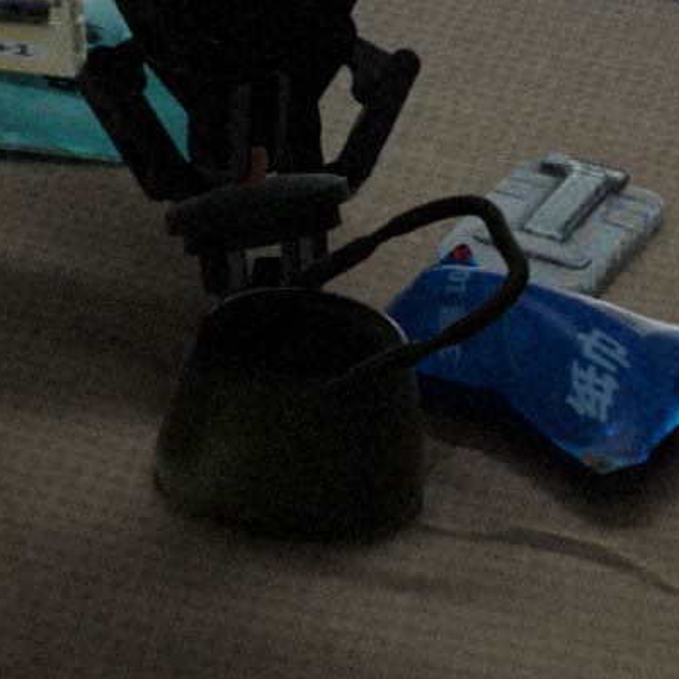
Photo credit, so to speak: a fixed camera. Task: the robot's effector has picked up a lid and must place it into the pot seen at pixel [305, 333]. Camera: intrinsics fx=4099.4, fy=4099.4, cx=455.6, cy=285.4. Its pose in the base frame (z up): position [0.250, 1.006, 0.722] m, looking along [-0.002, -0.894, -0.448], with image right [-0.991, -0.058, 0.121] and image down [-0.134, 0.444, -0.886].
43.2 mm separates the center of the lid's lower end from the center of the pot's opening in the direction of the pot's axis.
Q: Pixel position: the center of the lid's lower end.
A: [263, 238]
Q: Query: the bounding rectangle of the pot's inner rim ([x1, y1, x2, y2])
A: [209, 289, 400, 379]
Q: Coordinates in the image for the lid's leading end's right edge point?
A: [342, 223]
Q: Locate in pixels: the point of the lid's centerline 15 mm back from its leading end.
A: [255, 196]
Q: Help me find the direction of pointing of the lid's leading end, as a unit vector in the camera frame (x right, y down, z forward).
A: [0.19, 0.97, 0.12]
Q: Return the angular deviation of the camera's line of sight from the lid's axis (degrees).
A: 84
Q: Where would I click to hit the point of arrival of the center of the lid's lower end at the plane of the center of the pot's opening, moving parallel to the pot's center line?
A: [251, 346]
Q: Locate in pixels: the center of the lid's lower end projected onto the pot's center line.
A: [318, 226]
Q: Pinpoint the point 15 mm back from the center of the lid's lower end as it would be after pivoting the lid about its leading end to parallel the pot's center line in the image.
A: [267, 200]
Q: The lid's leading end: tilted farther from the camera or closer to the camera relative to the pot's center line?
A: closer
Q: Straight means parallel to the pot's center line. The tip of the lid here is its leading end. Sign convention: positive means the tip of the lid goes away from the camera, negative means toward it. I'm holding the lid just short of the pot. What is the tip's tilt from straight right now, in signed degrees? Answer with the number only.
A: -20
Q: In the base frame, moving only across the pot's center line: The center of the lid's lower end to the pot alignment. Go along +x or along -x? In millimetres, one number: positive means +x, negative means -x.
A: -17.9
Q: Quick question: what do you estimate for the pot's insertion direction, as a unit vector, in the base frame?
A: [0.00, 0.00, -1.00]
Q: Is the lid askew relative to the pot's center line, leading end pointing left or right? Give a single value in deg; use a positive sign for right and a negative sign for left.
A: 18
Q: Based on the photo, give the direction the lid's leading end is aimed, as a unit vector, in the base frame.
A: [-0.32, 0.31, -0.90]
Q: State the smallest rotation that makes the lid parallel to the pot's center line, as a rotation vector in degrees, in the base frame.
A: [-19, -19, 0]
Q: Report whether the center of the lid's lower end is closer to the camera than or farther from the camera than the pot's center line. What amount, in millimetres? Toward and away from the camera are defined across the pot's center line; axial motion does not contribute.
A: 14.7 mm closer
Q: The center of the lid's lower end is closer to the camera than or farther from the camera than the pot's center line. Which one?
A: closer
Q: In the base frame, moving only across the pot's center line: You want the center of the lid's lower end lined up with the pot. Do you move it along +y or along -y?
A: -y
